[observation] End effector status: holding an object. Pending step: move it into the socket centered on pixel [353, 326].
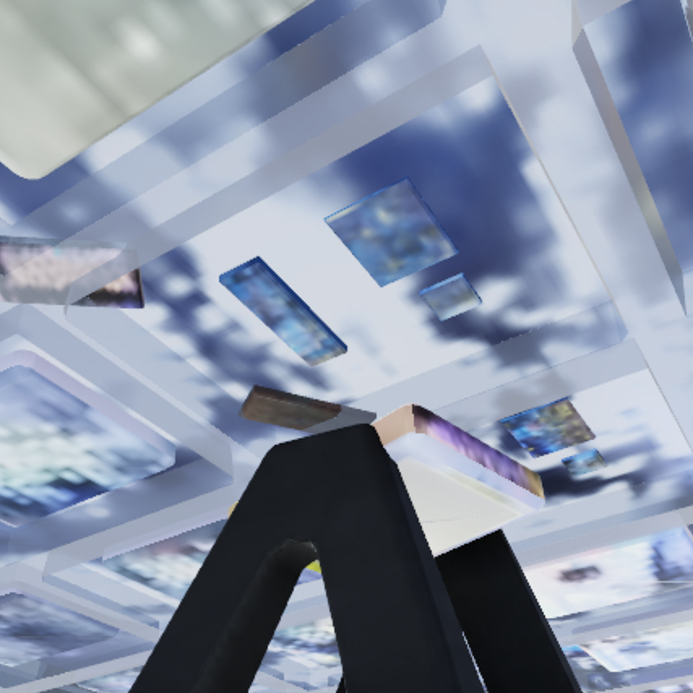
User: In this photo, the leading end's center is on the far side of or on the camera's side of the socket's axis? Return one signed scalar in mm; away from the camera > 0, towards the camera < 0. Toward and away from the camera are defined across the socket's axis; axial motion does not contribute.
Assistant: 28.6
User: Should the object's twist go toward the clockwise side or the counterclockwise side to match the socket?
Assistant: clockwise
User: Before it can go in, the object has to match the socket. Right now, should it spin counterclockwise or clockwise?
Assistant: clockwise
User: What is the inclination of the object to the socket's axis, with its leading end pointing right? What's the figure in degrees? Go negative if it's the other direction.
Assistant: -2
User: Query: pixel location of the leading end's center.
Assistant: [381, 489]
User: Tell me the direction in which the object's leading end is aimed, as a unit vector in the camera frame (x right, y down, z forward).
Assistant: [-0.06, -0.89, 0.46]
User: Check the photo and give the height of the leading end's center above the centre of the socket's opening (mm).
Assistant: 3.1
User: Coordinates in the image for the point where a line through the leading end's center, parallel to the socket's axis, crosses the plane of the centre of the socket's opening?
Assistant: [380, 468]
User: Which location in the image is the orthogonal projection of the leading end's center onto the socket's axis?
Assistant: [354, 350]
